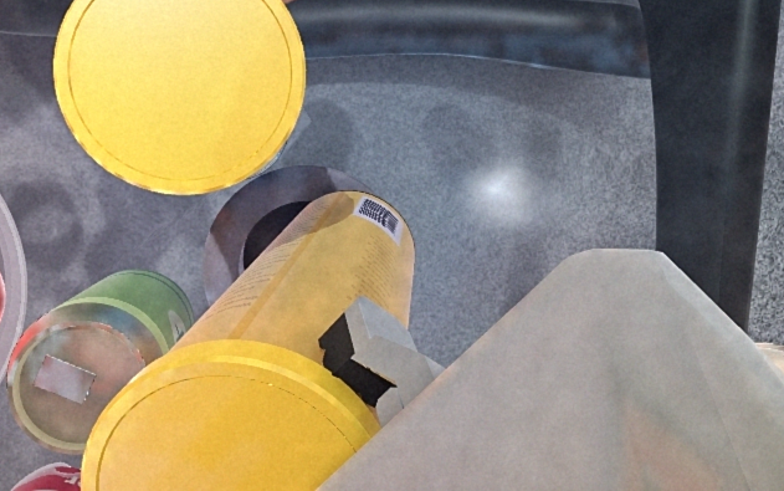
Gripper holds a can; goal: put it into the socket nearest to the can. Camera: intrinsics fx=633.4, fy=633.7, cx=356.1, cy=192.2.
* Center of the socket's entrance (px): [306, 267]
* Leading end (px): [350, 253]
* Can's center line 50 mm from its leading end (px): [336, 284]
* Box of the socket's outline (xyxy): [239, 201, 372, 333]
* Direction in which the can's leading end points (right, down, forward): [0.12, -0.19, 0.98]

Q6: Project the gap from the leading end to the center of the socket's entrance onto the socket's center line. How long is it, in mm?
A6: Can't tell exactly from nearly end-on: roughly 0 to 22 mm. A look from the side would settle it.
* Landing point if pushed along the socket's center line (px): [347, 250]
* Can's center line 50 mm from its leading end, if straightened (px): [362, 267]

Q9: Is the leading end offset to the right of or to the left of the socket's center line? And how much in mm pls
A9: Right, 22.5 mm

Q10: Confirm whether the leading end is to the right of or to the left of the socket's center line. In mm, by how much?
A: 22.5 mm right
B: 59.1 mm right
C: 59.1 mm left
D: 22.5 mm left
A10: A

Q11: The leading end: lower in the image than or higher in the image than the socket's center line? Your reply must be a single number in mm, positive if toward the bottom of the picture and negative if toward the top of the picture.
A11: -8.9

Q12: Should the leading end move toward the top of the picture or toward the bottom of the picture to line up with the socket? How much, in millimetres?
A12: Down, 8.9 mm

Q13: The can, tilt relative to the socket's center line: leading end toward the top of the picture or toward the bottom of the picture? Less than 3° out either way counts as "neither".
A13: Up

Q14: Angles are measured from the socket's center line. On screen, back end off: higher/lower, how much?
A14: Lower, 9.0°
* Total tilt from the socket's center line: 16.5°
